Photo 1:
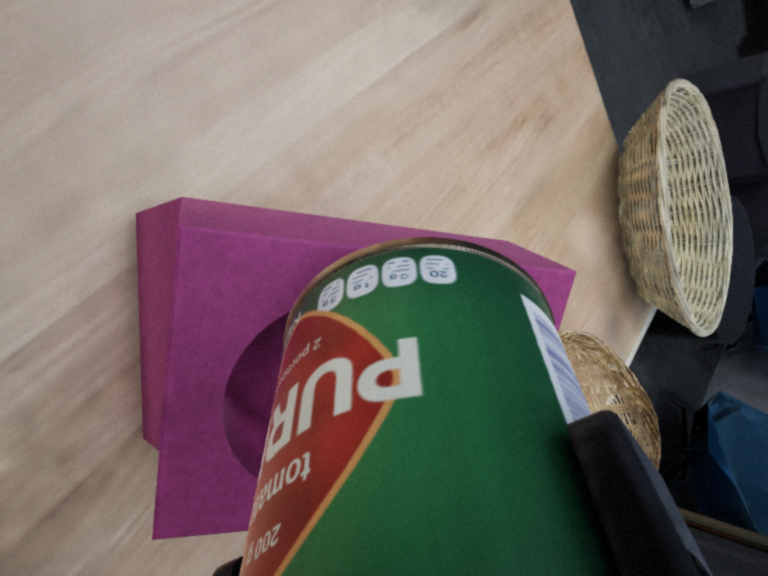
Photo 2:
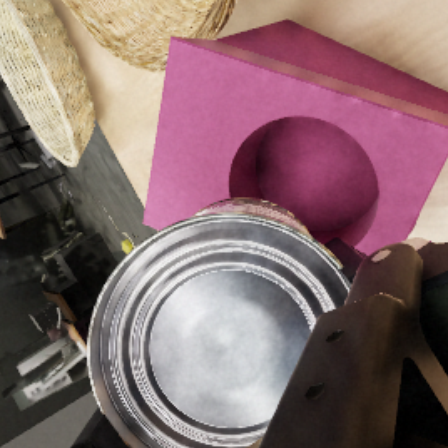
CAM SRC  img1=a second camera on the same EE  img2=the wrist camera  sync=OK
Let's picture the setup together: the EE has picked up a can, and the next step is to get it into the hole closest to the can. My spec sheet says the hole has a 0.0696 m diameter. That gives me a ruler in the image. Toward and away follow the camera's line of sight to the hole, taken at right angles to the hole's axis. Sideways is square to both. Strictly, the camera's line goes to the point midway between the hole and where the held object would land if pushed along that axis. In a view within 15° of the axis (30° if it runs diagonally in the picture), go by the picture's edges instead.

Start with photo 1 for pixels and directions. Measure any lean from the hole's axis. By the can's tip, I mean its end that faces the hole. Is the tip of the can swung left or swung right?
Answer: It's swung right.
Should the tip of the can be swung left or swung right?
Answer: It should be swung left.
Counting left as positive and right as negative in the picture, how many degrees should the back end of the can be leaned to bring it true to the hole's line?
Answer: -24.0°
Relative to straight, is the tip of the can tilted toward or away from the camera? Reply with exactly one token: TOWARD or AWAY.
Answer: TOWARD
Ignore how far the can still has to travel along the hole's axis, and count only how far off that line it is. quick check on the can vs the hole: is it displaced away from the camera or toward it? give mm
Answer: toward the camera, 19.7 mm
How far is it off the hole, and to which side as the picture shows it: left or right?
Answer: 26.4 mm to the right
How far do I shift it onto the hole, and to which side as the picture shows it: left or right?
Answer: 26.4 mm to the left
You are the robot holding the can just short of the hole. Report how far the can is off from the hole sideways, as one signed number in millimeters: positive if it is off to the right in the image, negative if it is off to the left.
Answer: +26.4 mm
